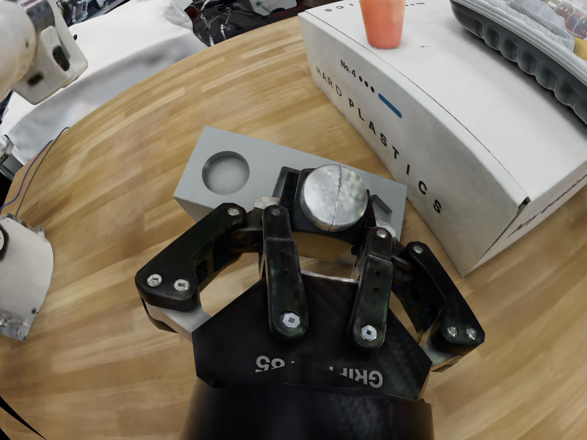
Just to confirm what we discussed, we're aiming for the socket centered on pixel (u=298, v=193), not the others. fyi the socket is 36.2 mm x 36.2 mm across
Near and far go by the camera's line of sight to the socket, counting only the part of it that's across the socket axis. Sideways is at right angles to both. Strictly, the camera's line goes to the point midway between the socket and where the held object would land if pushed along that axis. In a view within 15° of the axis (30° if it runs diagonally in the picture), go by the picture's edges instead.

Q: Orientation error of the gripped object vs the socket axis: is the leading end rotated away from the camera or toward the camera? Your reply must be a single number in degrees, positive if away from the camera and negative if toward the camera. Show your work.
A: Leading end at (312, 232)
50 mm back along its center line: (327, 207)
If it were straight, that would be at (327, 209)
The difference has a component of 1.2 px away from the camera
At about 1.85 px/mm, that's 1.2 / 1.85 = 0.6 mm
Its back end leans asin(0.6 / 50) = 1° that way, so its leading end points toward the camera
Answer: -1
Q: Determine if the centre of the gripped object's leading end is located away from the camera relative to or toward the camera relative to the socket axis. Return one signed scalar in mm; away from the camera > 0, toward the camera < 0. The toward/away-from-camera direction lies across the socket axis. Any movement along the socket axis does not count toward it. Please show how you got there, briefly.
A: Leading end at (312, 232), socket at (298, 193)
Gap along the axis ≈ 9.0 mm
Pushed straight in, it lands at (310, 235)
Its miss has a component of 33.7 px toward the camera
Scale that way ≈ 1.34 px/mm
Offset = 33.7 / 1.34 = 25.1 mm
Answer: -25.1
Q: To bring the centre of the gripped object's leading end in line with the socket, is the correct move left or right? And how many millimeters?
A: Left, 19.3 mm
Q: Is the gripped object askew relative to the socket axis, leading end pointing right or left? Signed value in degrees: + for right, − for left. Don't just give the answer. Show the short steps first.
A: Leading end at (312, 232)
50 mm back along its center line: (327, 207)
If it were straight, that would be at (327, 209)
The difference has a component of 1.2 px left
At about 1.99 px/mm, that's 1.2 / 1.99 = 0.6 mm
Its back end leans asin(0.6 / 50) = 1° that way, so its leading end points right
Answer: 1
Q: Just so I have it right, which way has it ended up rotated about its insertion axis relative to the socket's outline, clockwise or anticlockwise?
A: Anticlockwise
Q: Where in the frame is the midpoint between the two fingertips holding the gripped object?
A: (325, 192)
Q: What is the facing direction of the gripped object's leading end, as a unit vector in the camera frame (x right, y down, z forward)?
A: [-0.09, 0.29, 0.95]
